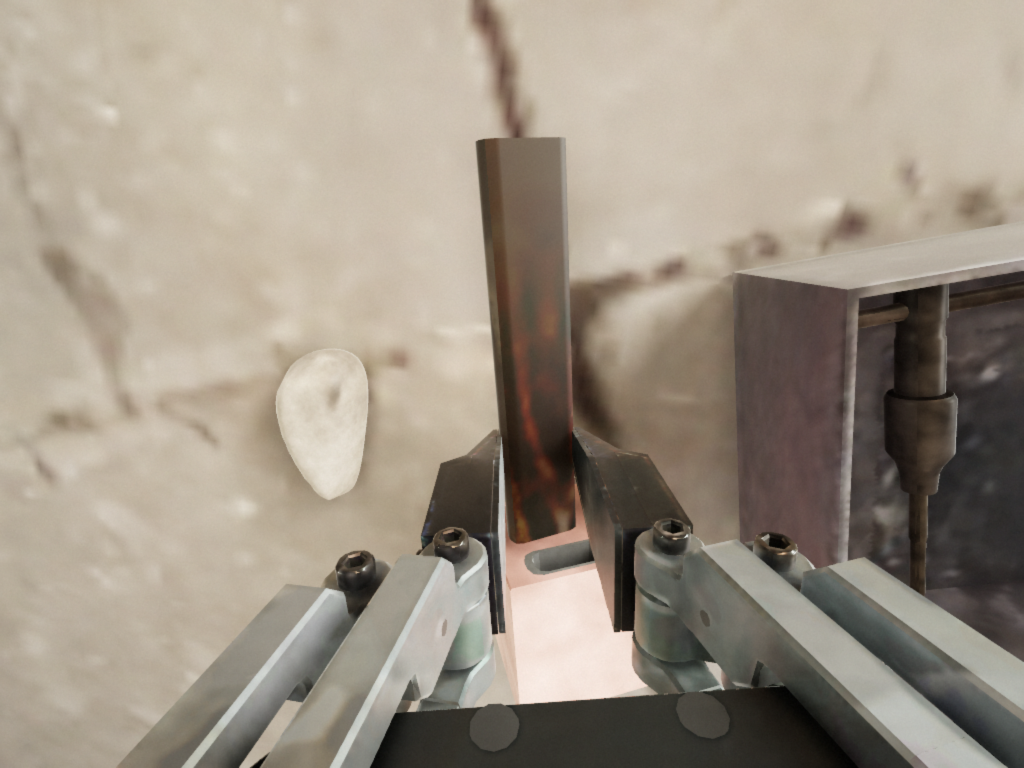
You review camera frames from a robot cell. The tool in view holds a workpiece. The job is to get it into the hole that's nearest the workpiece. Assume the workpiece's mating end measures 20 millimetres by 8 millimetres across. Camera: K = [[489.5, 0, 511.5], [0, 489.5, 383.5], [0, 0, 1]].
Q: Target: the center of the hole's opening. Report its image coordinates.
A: x=569, y=555
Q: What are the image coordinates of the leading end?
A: x=542, y=528
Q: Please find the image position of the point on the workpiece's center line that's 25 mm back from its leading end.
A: x=537, y=450
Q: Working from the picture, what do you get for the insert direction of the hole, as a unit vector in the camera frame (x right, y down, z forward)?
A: [0.07, 0.96, 0.29]
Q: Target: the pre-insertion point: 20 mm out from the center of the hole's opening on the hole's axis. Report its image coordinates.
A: x=567, y=490
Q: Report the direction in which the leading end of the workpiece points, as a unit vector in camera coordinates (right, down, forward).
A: [0.06, 0.94, 0.34]
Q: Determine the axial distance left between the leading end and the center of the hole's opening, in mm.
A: 4.5
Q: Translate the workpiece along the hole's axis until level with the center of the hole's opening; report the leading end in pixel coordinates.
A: x=542, y=542
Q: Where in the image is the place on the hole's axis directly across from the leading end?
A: x=569, y=541
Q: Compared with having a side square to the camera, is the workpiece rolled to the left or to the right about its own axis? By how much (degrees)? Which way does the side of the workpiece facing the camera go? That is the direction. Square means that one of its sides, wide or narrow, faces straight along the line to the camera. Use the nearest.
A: 21 degrees right
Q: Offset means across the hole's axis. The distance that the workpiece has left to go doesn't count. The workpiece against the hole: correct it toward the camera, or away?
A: toward the camera
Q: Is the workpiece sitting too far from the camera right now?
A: Yes
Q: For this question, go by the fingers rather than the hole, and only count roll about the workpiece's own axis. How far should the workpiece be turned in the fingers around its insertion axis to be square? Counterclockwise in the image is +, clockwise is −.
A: -19°
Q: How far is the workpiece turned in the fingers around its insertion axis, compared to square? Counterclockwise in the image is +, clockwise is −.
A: 19°
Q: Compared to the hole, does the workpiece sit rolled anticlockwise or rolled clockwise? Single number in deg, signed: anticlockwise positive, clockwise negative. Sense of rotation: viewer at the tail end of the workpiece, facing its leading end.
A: +5
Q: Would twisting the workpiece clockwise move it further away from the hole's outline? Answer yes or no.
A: No
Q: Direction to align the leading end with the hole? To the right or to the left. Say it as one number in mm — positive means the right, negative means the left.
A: +7.3
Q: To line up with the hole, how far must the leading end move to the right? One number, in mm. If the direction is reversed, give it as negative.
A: +7.3
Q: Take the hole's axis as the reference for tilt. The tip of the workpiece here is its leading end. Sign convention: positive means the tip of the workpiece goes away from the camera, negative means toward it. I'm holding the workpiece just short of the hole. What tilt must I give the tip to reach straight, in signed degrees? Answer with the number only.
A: -3
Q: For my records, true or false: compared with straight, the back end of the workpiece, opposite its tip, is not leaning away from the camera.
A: True
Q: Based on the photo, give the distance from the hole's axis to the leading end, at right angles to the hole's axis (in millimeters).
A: 9.7
